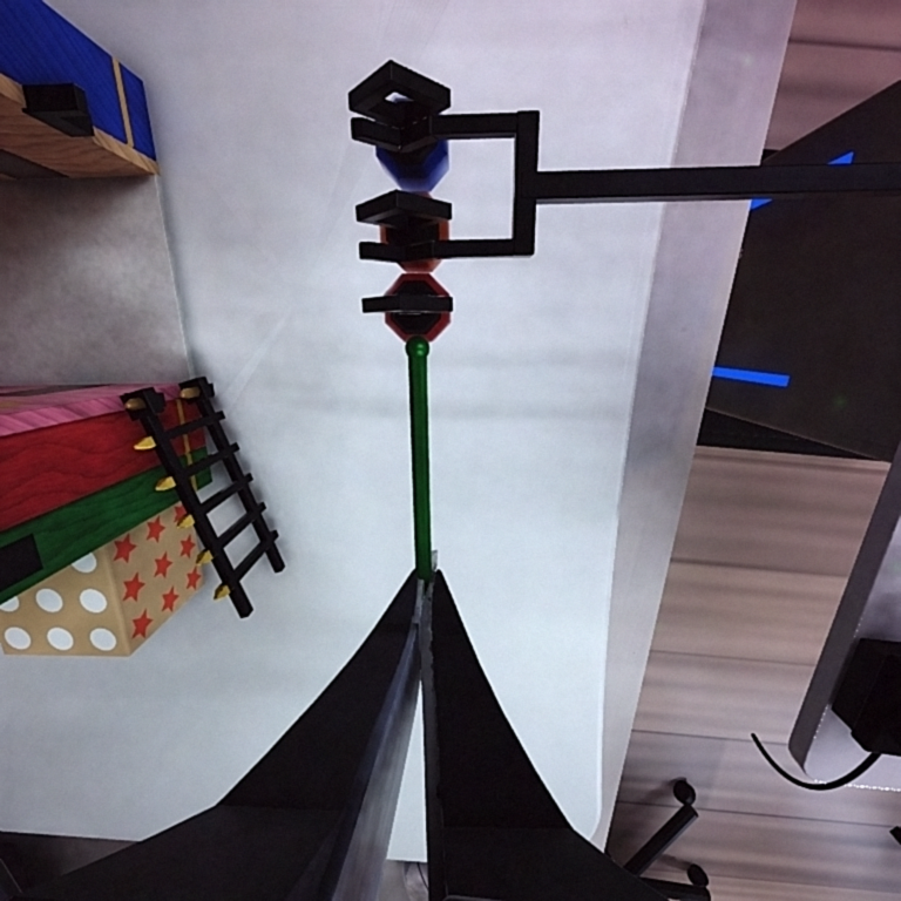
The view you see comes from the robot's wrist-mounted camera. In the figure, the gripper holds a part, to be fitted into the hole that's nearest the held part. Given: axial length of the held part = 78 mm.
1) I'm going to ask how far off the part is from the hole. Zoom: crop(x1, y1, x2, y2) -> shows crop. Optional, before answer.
crop(300, 160, 640, 500)
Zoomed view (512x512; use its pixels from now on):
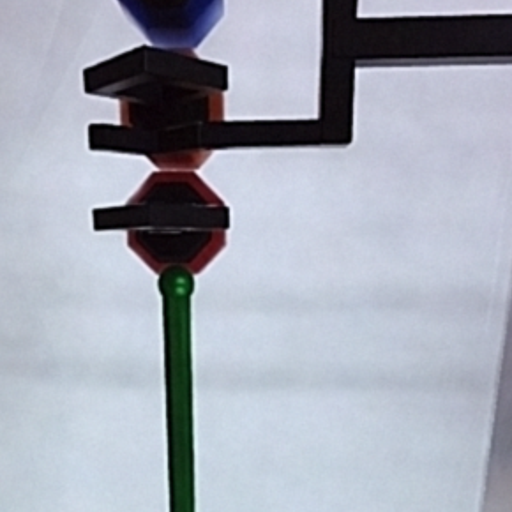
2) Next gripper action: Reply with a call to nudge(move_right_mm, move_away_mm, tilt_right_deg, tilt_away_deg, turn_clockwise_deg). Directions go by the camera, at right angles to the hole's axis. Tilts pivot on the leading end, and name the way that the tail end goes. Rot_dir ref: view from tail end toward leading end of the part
nudge(-1.8, -0.7, 0, 0, 0)
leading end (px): [175, 264]
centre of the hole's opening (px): [156, 91]
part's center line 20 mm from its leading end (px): [179, 401]
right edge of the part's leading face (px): [192, 264]
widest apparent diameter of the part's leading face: 34 px
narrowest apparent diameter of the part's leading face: 1 px
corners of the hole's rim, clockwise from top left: [110, 92], [149, 80], [201, 91], [162, 102]
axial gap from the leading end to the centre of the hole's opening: 21.9 mm
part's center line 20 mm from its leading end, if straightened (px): [180, 402]
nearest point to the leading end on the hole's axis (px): [162, 265]
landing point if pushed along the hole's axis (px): [170, 93]
